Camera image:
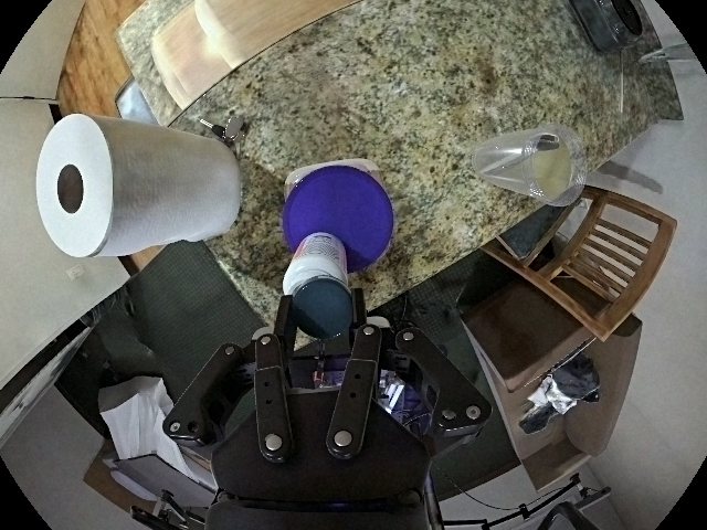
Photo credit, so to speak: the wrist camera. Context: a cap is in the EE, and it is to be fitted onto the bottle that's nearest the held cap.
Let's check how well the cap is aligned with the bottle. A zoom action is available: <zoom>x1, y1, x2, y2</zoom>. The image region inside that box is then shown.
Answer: <zoom>260, 230, 390, 360</zoom>
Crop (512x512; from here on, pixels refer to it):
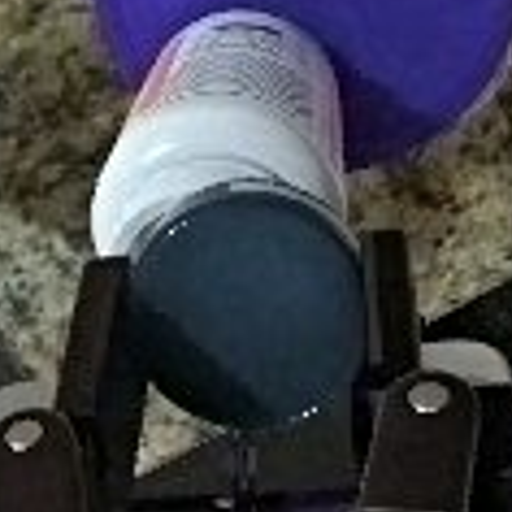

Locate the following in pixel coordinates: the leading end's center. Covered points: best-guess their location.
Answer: x=254, y=291

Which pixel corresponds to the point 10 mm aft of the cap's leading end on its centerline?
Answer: x=249, y=313

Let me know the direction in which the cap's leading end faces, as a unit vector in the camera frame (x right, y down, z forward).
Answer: [-0.02, -0.20, 0.98]

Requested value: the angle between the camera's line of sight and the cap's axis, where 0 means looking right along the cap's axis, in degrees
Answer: 20.4°

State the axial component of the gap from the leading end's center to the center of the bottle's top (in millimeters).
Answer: 10.1 mm

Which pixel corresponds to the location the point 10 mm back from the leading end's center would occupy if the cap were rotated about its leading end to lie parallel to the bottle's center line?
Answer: x=251, y=321

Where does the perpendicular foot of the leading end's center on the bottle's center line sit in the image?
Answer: x=201, y=315

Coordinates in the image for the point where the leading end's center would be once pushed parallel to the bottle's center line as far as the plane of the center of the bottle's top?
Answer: x=257, y=264

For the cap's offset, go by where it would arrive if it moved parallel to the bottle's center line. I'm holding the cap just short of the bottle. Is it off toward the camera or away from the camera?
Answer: It's off toward the camera.

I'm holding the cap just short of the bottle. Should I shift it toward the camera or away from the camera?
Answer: I should shift it away from the camera.

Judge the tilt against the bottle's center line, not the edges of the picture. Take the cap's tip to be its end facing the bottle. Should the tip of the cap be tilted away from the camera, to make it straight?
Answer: No

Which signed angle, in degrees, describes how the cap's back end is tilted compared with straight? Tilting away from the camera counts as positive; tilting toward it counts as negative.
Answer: -8.0°
